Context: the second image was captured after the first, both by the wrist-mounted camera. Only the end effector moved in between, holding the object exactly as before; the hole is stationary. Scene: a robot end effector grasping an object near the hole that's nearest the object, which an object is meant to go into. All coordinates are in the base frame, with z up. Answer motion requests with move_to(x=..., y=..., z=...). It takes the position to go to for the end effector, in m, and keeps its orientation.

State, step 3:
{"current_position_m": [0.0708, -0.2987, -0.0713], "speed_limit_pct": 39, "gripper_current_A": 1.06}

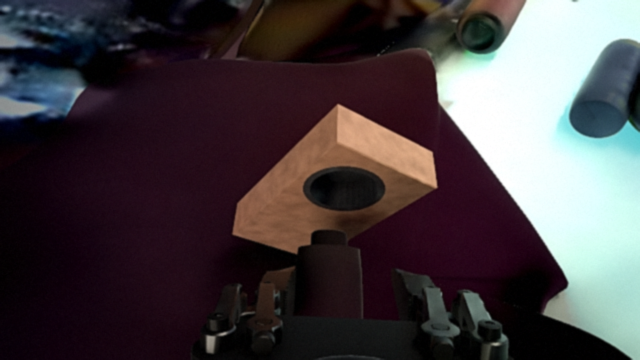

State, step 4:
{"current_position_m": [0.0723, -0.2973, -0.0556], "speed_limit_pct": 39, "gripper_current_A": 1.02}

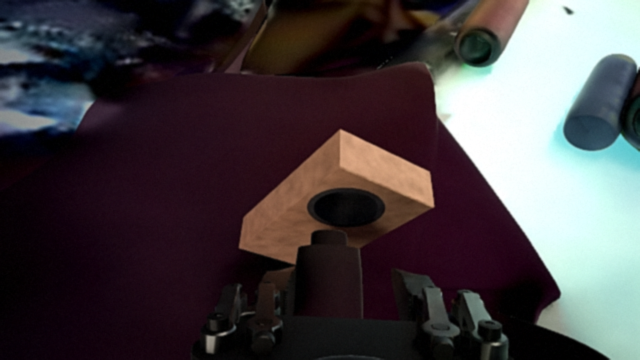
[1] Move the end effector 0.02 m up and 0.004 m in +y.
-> move_to(x=0.0723, y=-0.2933, z=-0.0356)

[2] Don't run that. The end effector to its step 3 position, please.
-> move_to(x=0.0708, y=-0.2987, z=-0.0713)
